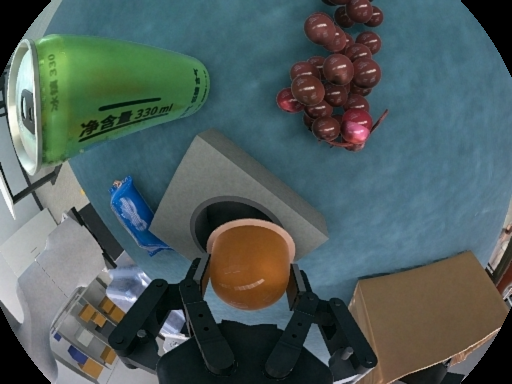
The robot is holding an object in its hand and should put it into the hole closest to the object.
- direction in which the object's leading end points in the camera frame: [0.02, -0.49, 0.87]
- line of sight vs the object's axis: 48°
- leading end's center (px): [250, 253]
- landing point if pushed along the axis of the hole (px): [252, 245]
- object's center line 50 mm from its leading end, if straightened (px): [238, 299]
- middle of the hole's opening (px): [236, 239]
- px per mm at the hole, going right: 1.1
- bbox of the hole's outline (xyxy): [194, 201, 281, 269]

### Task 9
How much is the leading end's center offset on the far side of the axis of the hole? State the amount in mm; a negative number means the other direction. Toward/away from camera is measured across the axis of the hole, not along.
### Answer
+0.8

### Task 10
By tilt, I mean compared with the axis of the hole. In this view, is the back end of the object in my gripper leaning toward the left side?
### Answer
No

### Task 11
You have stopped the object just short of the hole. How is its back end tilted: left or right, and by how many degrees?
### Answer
Right, 9°
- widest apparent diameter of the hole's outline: 89 px
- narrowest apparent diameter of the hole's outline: 64 px
